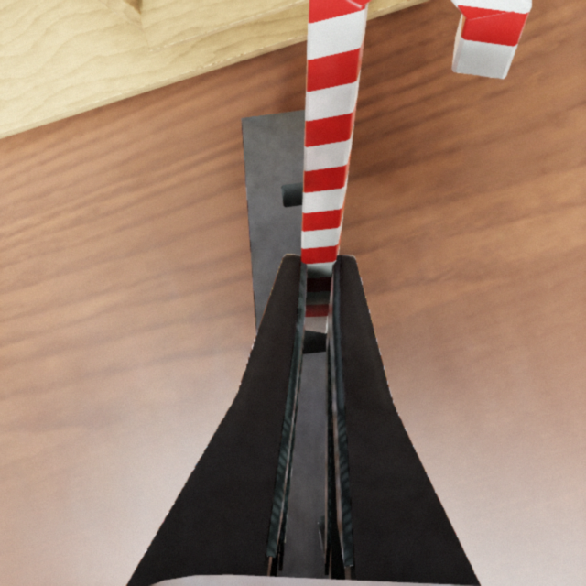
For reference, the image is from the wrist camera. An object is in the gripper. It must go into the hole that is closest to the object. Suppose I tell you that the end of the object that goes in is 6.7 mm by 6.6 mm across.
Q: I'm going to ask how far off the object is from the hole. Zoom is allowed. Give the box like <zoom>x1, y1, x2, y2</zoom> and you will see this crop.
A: <zoom>210, 250, 480, 520</zoom>
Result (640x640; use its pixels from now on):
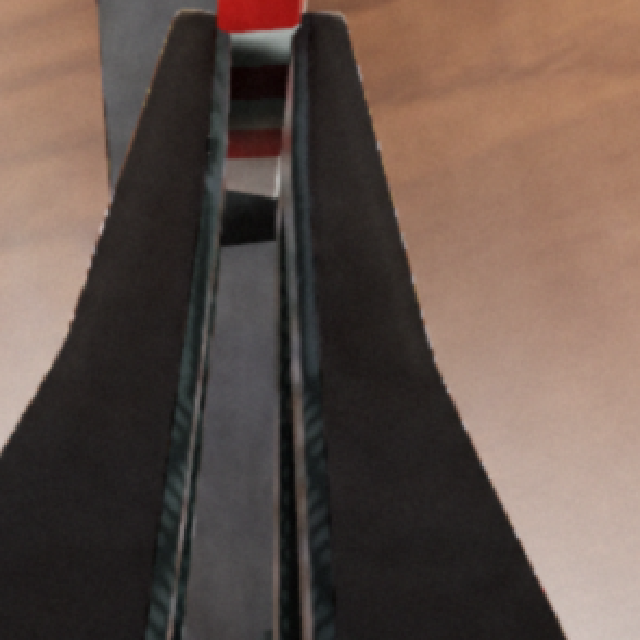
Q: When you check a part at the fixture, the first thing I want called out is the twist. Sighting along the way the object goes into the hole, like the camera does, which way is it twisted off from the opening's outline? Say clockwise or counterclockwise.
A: clockwise
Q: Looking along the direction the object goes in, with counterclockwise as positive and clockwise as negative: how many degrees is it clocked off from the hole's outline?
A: -16.3°
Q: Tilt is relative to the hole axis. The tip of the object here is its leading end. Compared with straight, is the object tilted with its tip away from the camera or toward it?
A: It's tilted with its tip away from the camera.
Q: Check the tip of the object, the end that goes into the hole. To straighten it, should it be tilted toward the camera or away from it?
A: Toward the camera
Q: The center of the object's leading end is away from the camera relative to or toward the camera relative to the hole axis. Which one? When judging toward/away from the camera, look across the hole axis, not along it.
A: Toward
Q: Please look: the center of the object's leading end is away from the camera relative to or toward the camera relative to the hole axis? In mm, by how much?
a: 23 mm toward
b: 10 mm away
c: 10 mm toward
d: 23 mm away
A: c
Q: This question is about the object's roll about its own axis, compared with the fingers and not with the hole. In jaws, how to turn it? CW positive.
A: -7.8°
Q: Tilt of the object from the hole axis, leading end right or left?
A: Left
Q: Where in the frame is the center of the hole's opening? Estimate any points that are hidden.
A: [250, 206]
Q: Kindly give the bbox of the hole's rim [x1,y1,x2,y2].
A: [205, 166, 297, 248]
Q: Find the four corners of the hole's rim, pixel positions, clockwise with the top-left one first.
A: [205, 176], [287, 166], [297, 237], [213, 248]
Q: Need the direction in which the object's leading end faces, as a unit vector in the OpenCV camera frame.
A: [-0.01, 0.48, 0.88]
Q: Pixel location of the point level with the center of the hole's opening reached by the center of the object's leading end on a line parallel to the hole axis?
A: [264, 283]
